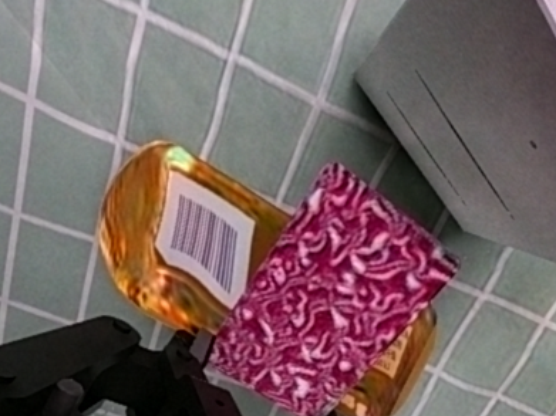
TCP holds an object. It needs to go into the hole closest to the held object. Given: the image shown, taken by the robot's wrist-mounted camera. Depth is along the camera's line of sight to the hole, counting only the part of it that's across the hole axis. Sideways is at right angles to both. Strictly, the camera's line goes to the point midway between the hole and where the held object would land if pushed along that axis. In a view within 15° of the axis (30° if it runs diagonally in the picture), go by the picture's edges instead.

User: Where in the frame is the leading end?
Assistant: (401, 211)

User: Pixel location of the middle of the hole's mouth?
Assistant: (467, 150)

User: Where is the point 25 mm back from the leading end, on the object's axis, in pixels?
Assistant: (352, 274)

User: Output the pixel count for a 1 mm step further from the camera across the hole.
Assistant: 1.0

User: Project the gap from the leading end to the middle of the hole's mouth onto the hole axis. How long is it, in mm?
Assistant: 26 mm

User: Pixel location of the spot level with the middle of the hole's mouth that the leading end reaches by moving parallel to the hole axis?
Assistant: (469, 150)

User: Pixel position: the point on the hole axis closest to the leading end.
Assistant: (400, 211)

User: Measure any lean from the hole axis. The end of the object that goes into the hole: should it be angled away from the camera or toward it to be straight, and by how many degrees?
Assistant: Away from the camera, 10°

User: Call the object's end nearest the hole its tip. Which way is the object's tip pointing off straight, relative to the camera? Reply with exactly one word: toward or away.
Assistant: toward

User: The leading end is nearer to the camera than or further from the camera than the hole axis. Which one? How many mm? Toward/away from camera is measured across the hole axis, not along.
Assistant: 2 mm nearer

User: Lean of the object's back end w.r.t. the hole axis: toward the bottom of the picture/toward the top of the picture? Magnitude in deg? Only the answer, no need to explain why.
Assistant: 11° down

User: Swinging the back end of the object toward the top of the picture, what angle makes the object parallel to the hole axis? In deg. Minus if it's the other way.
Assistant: 11
